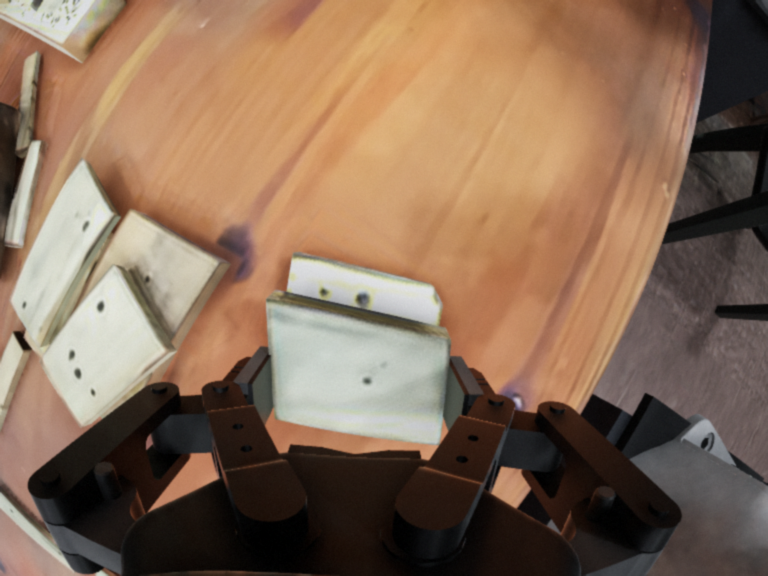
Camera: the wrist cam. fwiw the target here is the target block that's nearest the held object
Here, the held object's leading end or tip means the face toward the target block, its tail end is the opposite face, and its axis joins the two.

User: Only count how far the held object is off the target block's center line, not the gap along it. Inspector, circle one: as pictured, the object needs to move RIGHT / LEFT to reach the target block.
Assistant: Right
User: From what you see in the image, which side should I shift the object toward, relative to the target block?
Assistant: The right
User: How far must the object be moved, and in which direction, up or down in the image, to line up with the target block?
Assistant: 20 mm up
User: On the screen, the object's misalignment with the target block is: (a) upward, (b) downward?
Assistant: (b) downward
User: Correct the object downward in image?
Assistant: No
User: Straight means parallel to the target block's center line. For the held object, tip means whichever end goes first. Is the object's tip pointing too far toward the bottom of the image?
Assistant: No
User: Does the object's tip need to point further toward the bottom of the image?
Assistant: Yes
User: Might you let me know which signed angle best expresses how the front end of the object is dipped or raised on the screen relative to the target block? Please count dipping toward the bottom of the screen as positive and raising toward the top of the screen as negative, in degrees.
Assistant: -7°
